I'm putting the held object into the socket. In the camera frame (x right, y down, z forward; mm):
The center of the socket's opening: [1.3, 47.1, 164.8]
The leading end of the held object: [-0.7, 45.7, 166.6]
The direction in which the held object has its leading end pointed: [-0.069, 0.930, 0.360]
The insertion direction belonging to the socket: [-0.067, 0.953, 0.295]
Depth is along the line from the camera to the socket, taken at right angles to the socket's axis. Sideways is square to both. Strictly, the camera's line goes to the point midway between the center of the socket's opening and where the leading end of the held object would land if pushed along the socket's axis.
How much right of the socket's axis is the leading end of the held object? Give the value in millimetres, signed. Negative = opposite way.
-2.1

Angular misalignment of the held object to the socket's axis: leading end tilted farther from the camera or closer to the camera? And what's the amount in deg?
3.9 deg farther

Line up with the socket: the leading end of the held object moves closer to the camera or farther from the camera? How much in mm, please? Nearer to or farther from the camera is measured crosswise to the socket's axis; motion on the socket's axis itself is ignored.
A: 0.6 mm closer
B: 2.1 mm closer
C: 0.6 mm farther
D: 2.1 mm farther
B

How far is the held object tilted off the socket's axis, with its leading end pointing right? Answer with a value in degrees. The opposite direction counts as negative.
-0.3
